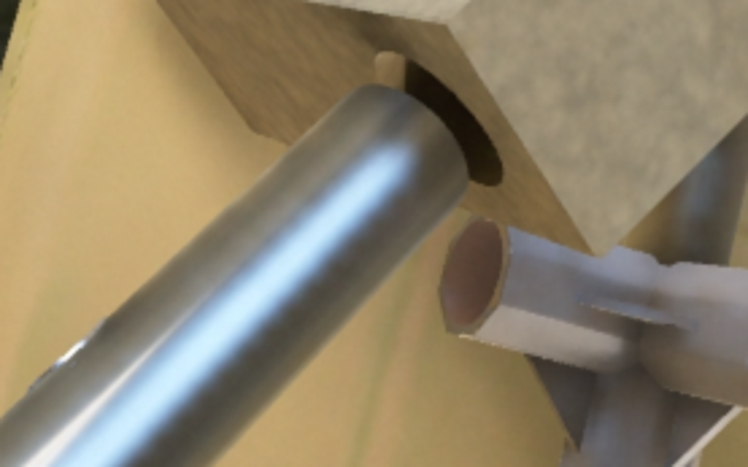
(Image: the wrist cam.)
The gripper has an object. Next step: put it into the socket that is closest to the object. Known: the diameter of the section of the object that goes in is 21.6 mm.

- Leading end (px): (404, 147)
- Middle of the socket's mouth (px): (437, 119)
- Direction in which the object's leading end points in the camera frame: [0.63, -0.57, 0.53]
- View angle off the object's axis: 54.4 deg
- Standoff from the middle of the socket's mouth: 6.3 mm
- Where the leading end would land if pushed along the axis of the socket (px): (436, 118)
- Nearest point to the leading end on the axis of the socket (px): (405, 149)
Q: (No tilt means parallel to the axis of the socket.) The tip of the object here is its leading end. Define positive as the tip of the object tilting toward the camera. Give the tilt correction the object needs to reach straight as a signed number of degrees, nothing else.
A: 18.6
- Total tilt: 18.7 deg
